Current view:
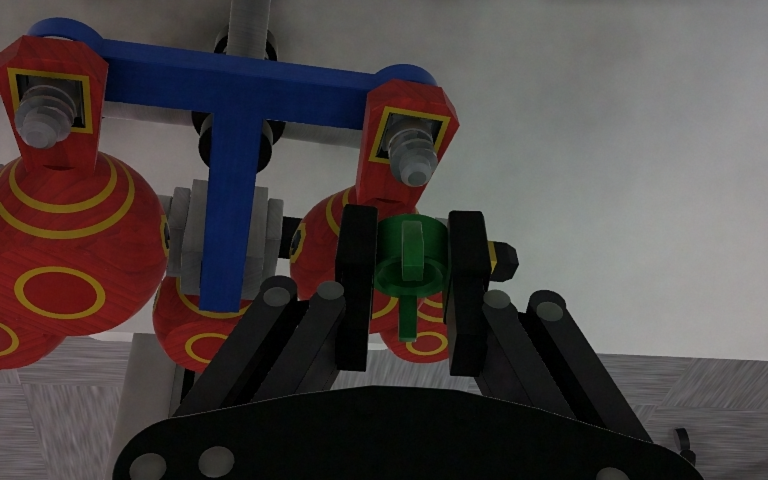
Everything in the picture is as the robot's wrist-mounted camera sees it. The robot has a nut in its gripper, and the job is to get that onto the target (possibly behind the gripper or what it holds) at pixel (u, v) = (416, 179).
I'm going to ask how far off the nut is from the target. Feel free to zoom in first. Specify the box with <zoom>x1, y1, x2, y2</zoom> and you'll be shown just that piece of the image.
<zoom>310, 130, 550, 370</zoom>
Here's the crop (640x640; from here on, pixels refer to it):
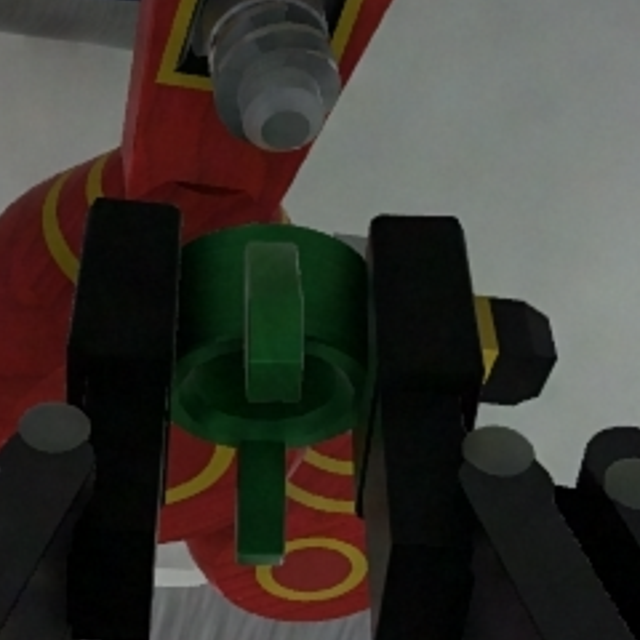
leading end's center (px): (265, 283)
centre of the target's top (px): (283, 132)
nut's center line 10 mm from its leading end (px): (266, 385)
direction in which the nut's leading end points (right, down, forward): [0.02, -0.82, 0.57]
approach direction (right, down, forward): [-0.06, -0.71, 0.71]
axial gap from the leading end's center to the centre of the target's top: 10.7 mm
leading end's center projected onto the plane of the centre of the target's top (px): (255, 196)

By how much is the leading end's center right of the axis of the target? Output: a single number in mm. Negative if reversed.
-3.1

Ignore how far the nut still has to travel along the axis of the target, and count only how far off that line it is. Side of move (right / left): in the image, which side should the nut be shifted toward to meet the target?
Right

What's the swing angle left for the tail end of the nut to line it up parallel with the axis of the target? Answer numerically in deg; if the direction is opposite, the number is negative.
-6

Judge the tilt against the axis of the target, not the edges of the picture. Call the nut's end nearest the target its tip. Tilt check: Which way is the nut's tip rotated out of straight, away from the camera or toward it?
The tip is rotated 10° toward the camera.

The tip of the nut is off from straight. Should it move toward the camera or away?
away

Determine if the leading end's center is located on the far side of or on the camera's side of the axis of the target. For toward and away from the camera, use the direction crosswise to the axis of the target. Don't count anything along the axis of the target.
far side

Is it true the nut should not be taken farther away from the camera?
Yes
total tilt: 11°
